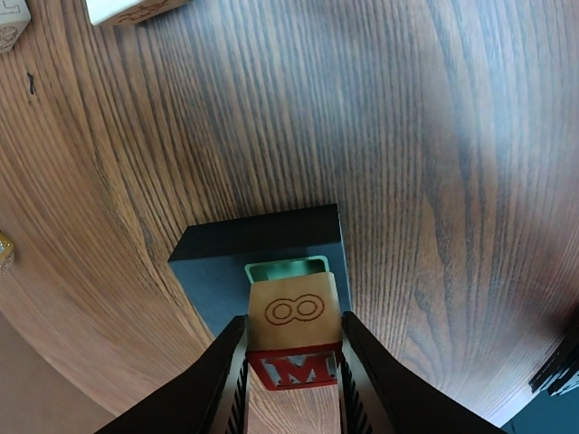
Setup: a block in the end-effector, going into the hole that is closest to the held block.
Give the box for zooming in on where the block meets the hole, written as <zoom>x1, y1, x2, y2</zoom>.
<zoom>220, 184, 470, 434</zoom>
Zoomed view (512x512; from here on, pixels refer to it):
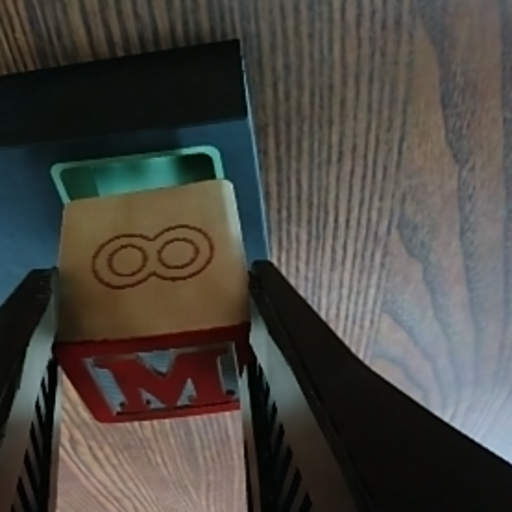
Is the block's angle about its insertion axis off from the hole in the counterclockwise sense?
No.
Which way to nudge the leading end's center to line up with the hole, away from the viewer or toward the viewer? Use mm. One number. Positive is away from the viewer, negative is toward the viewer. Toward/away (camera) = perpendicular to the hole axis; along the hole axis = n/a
+8.8
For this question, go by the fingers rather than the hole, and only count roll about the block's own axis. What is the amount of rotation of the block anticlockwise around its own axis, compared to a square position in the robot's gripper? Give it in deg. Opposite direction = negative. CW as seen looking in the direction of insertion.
+11
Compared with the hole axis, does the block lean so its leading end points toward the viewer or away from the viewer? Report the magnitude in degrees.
0°
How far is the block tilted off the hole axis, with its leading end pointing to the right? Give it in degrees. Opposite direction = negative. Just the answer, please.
-5
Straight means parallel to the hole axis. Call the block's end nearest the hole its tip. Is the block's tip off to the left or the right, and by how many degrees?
The left, 5°
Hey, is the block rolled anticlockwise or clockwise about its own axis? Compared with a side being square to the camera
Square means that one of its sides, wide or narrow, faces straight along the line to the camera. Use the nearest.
Anticlockwise
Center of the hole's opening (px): (148, 215)
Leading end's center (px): (159, 242)
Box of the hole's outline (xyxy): [56, 150, 231, 265]
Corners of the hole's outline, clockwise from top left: (56, 169), (211, 150), (231, 253), (97, 265)
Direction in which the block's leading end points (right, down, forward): [-0.02, -0.55, 0.84]
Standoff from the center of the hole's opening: 15.1 mm
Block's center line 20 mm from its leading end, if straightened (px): (153, 331)
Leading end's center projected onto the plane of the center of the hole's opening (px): (163, 187)
